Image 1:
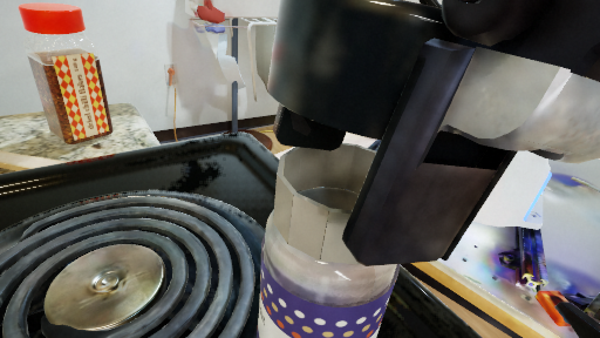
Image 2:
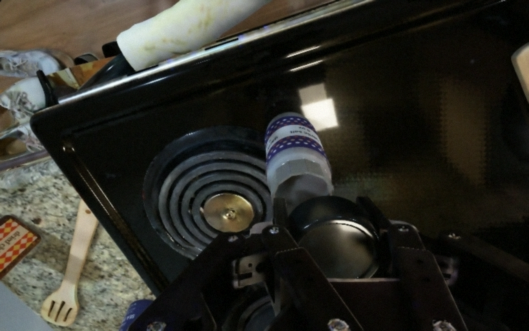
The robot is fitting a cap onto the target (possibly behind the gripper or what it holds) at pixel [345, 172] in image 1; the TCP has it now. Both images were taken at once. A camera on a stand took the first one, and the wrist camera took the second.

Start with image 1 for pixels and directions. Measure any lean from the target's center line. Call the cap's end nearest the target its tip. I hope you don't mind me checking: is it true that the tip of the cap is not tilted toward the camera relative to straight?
No
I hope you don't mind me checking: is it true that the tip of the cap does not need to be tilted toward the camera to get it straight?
Yes
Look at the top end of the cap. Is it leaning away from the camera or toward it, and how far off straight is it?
Away from the camera, 3 degrees
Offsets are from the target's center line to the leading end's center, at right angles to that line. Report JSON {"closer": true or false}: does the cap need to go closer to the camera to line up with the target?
{"closer": false}
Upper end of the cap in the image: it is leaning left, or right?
right
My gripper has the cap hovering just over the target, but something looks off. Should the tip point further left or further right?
Further right.
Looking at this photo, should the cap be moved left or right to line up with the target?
It should be moved left.
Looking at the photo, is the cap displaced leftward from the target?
No
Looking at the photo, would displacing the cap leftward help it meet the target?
Yes
